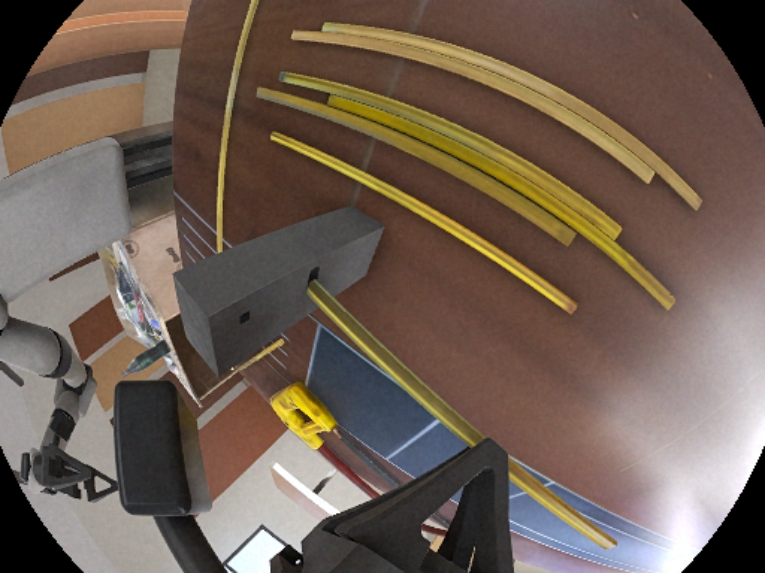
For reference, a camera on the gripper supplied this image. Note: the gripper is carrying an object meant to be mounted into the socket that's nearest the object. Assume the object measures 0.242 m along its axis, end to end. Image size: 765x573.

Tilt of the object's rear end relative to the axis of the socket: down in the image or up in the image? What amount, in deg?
7.4° down

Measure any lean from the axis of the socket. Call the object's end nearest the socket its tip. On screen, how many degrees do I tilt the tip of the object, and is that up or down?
7.4°, down

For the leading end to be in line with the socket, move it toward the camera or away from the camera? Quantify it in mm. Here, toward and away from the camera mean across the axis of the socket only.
2.0 mm toward

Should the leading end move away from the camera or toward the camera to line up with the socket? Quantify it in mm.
2.0 mm toward

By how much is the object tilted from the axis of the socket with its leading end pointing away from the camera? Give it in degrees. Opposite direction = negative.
0.8

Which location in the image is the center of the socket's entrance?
(313, 277)

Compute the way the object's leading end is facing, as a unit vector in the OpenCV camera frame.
[-0.72, -0.64, 0.27]

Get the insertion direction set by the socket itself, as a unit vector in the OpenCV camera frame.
[-0.80, -0.55, 0.24]

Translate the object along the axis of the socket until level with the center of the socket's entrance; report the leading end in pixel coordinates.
(309, 285)
